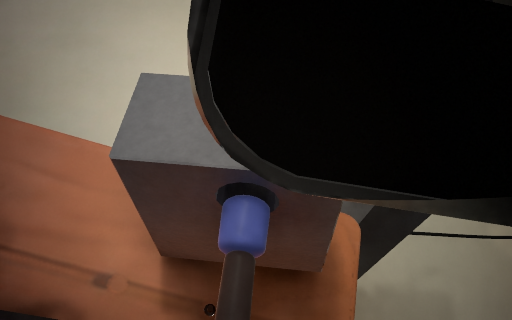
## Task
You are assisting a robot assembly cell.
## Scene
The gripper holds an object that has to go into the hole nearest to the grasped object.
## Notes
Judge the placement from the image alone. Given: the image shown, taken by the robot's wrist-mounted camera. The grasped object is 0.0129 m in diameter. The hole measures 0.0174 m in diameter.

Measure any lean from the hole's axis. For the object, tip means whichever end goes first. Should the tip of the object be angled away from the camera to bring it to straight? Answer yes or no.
yes
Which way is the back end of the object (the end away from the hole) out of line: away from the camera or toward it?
Away from the camera
